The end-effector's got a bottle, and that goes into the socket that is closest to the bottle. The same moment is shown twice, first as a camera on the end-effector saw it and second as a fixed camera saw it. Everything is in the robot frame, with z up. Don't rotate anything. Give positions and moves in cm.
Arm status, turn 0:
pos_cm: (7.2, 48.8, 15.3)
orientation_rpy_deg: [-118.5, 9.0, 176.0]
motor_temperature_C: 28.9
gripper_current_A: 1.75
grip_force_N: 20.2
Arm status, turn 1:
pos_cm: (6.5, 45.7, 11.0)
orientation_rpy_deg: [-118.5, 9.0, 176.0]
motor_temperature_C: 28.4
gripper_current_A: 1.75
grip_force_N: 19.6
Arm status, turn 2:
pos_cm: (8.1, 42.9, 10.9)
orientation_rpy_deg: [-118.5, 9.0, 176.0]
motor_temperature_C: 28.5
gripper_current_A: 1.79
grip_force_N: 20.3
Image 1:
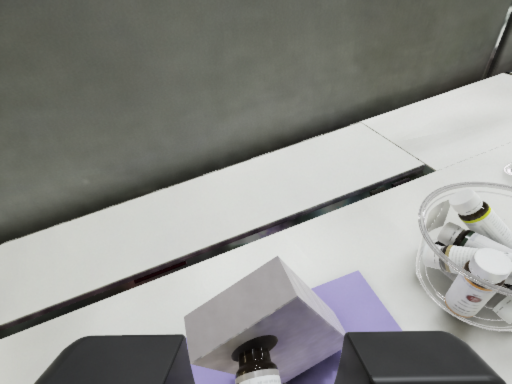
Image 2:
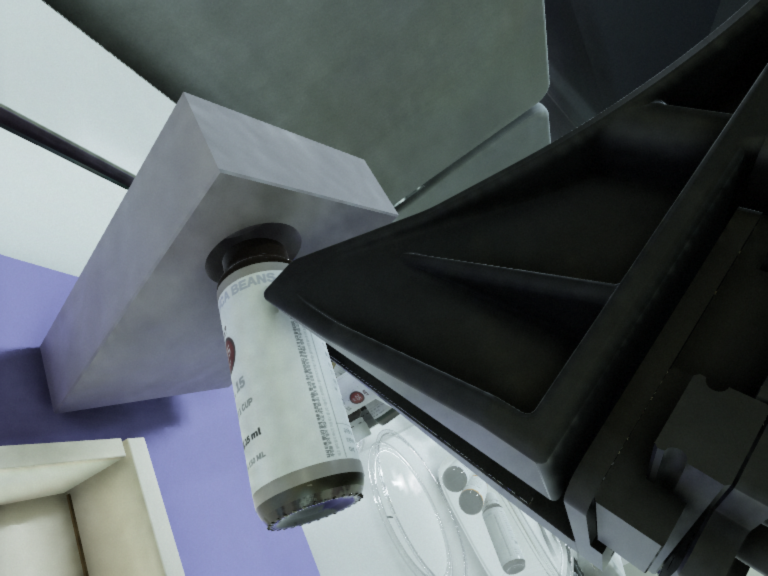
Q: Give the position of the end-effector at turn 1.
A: (6.5, 45.7, 11.0)
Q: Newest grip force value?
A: 20.3 N
